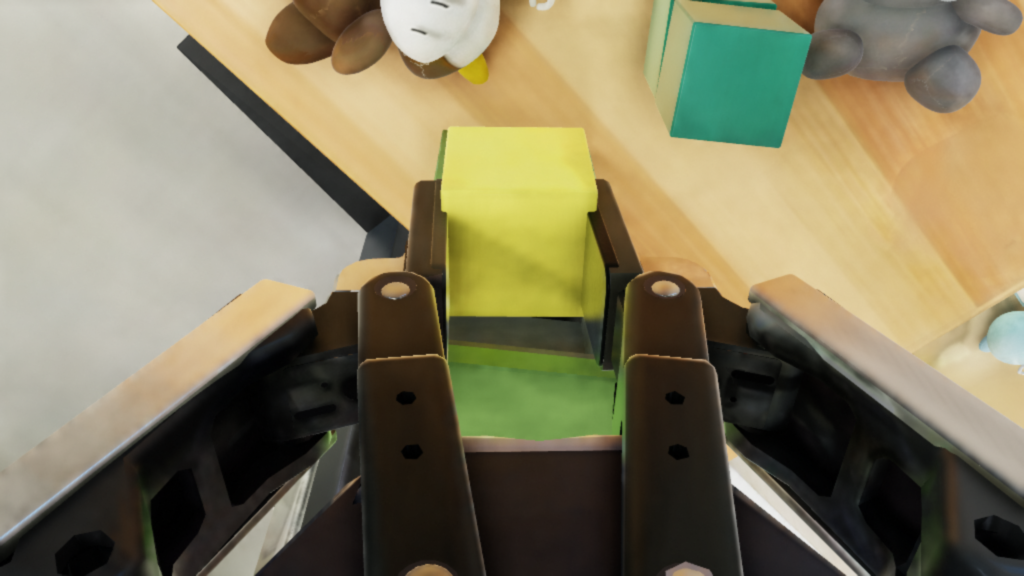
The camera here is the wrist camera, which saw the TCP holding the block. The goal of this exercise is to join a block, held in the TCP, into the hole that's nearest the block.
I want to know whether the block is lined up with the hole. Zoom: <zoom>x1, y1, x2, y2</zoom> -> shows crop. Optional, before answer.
<zoom>340, 40, 710, 410</zoom>
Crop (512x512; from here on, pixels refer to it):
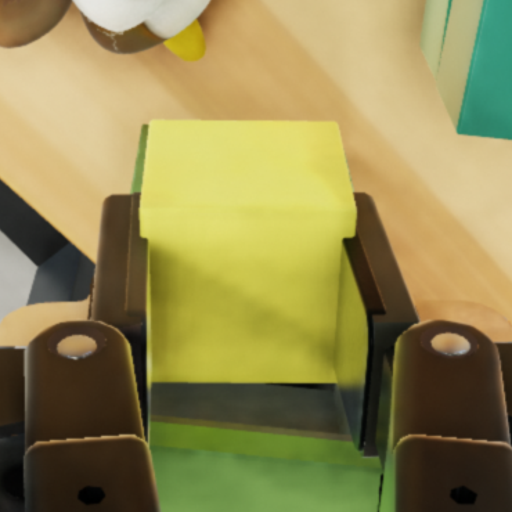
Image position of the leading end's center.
(242, 329)
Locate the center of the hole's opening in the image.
(255, 364)
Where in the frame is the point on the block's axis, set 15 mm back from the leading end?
(244, 247)
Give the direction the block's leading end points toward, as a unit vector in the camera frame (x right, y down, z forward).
[-0.02, 0.81, 0.58]
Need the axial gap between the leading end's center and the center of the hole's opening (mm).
8.1
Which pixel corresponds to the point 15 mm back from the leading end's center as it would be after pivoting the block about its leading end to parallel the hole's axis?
(255, 245)
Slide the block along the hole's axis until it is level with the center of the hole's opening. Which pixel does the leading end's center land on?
(235, 371)
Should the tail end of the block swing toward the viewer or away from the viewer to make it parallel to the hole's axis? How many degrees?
4.1° away
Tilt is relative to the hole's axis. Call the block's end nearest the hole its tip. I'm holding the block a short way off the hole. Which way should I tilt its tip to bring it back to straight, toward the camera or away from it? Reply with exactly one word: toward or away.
toward
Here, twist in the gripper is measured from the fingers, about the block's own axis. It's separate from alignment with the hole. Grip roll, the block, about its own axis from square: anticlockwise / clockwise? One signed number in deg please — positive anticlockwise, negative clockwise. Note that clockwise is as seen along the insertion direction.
-0.1
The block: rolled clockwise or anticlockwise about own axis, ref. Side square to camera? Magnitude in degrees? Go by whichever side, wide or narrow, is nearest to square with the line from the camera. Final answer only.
1.9° anticlockwise
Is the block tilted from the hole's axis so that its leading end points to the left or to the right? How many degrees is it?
6.2° right
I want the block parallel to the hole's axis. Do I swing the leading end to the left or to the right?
Left
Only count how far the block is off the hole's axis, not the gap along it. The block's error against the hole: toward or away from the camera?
Toward
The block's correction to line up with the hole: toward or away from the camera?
Away
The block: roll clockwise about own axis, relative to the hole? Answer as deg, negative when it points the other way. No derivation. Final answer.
-0.7
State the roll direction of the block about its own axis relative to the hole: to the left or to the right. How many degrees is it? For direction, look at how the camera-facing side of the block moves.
0.7° right
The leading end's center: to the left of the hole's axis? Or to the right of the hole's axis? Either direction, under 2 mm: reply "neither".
Left
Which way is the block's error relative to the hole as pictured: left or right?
Left
